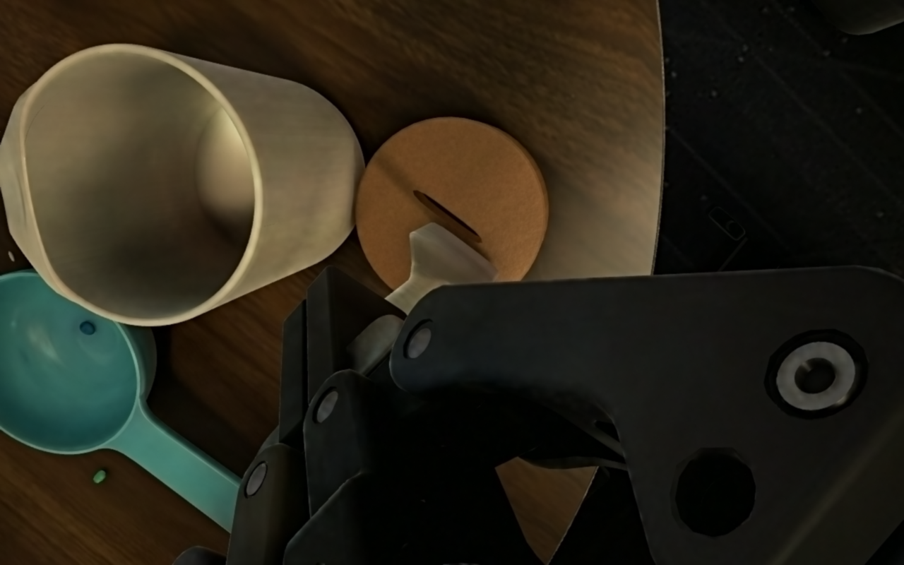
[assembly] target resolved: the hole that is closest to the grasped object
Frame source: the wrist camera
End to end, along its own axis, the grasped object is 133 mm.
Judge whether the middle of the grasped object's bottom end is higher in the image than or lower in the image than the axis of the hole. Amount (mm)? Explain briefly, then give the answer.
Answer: Leading end at x=465, y=248, hole at x=447, y=216
Gap along the axis ≈ 5.3 mm
Pushed straight in, it lands at x=467, y=246
Its miss has a component of 29.2 px down in the image
Scale that way ≈ 2.68 px/mm
Offset = 29.2 / 2.68 = 10.9 mm
Final answer: Lower, 10.9 mm
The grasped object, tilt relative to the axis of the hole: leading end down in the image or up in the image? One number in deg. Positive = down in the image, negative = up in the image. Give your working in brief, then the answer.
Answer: Leading end at x=465, y=248
50 mm back along its center line: x=435, y=274
If it were straight, that would be at x=437, y=272
The difference has a component of 2.4 px down in the image
At about 3.36 px/mm, that's 2.4 / 3.36 = 0.7 mm
Its back end leans asin(0.7 / 50) = 1° that way, so its leading end points up in the image
Final answer: -1
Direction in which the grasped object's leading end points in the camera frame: [0.19, -0.21, 0.96]
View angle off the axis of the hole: 12°
